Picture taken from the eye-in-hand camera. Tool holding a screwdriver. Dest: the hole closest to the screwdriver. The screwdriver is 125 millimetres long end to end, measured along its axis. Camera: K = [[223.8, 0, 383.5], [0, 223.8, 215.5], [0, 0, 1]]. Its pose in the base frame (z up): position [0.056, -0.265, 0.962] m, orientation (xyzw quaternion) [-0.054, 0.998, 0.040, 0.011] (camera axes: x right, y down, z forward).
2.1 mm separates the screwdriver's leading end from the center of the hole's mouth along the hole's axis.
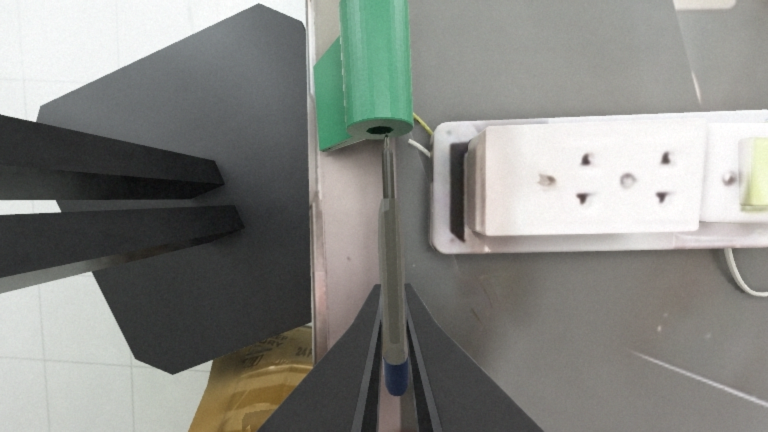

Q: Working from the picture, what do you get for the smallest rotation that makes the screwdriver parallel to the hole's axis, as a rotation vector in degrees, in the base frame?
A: [0, 0, 1]

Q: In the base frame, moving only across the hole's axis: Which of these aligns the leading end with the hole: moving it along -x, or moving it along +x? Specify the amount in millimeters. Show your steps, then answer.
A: Move right ≈ -2.9 mm, along [-0.99, -0.16, -0.02]
Move farther from the camera ≈ 3.4 mm, along [0.01, 0.00, -1.00]
x: -2.9 × -0.99 + 3.4 × 0.01 = 2.9 mm
Answer: 2.9 mm +x

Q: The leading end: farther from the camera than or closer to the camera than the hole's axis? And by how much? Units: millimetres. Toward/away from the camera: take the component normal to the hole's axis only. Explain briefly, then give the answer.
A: Leading end at (386, 132), hole at (380, 130)
Gap along the axis ≈ 2.1 mm
Pushed straight in, it lands at (386, 127)
Its miss has a component of 2.3 px closer to the camera
Scale that way ≈ 0.67 px/mm
Offset = 2.3 / 0.67 = 3.4 mm
Answer: 3.4 mm closer

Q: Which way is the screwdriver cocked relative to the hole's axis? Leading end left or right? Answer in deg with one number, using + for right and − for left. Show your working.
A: Leading end at (386, 132)
50 mm back along its center line: (390, 240)
If it were straight, that would be at (391, 240)
The difference has a component of 1.1 px left
At about 2.11 px/mm, that's 1.1 / 2.11 = 0.5 mm
Its rear end leans asin(0.5 / 50) = 1° that way, so its leading end points right
Answer: 1

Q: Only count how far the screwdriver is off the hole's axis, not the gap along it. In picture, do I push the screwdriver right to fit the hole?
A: No

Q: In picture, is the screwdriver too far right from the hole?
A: Yes

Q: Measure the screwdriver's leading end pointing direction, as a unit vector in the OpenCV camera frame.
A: [-0.04, -1.00, -0.08]

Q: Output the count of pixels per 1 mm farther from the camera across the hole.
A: 0.6

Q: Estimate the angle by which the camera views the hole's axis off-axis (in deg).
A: 73
